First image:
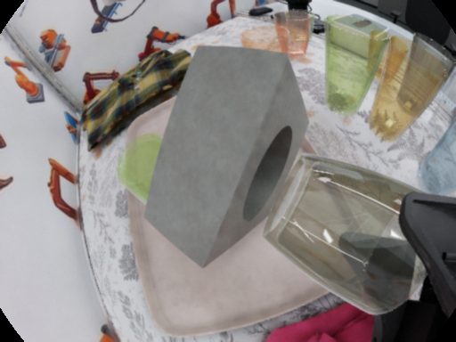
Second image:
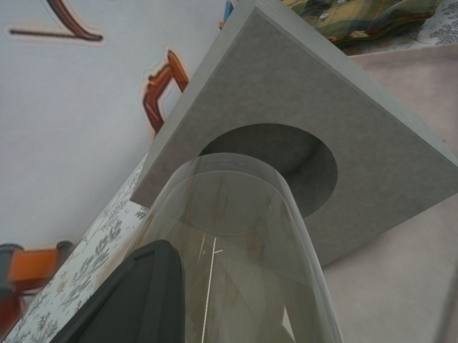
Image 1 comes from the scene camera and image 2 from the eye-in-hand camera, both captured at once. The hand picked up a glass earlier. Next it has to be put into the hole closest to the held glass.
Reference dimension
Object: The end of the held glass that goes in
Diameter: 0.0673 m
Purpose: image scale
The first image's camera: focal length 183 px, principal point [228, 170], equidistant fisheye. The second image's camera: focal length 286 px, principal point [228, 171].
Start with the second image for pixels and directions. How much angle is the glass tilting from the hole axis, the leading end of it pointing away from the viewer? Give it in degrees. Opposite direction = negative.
1

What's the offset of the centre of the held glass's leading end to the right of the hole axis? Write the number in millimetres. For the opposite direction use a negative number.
-16.2

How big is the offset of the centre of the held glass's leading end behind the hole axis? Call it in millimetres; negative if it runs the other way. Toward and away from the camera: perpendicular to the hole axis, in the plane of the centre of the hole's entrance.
-6.2

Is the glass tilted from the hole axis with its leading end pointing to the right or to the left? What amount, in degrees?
right, 1°

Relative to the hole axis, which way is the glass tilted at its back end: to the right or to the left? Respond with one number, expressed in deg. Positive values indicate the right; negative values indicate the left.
-1
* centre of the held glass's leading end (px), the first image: [285, 196]
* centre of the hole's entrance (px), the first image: [271, 175]
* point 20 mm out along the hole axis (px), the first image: [297, 188]
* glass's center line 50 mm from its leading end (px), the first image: [360, 233]
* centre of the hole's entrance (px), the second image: [263, 184]
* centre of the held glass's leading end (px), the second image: [228, 200]
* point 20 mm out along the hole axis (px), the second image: [265, 215]
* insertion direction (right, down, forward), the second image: [0.04, -0.67, 0.74]
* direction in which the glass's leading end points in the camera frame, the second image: [0.06, -0.66, 0.75]
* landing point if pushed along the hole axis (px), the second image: [229, 174]
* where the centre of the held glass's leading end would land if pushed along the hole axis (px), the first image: [260, 184]
